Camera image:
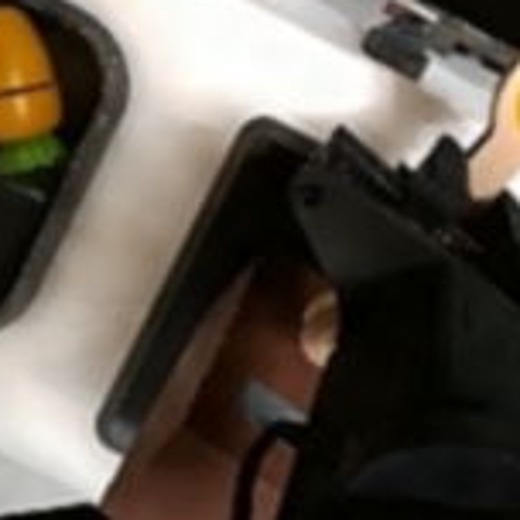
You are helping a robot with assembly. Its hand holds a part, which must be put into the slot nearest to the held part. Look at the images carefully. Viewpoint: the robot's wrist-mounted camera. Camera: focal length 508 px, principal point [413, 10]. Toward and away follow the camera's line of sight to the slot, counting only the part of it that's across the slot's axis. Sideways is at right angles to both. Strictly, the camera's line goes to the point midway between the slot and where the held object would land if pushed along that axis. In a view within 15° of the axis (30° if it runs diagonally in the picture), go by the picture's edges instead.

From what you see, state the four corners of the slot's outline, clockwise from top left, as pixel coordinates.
[252, 380], [312, 424], [305, 458], [241, 411]
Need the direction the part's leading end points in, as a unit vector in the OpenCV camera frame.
[-0.67, 0.74, 0.02]
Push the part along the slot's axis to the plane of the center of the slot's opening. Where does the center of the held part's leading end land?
[282, 387]
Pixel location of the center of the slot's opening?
[278, 418]
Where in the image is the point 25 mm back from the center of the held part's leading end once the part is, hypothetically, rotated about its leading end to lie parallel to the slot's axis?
[358, 303]
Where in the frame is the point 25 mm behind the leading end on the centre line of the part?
[361, 301]
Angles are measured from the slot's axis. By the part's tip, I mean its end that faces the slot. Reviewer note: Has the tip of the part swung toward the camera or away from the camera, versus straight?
The tip has swung 5° toward the camera.
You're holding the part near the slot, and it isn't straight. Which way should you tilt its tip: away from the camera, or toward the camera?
away
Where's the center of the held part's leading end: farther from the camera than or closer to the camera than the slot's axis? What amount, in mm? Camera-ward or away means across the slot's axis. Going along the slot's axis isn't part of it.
8.9 mm farther
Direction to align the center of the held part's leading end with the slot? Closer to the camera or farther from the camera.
closer
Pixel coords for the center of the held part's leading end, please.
[313, 353]
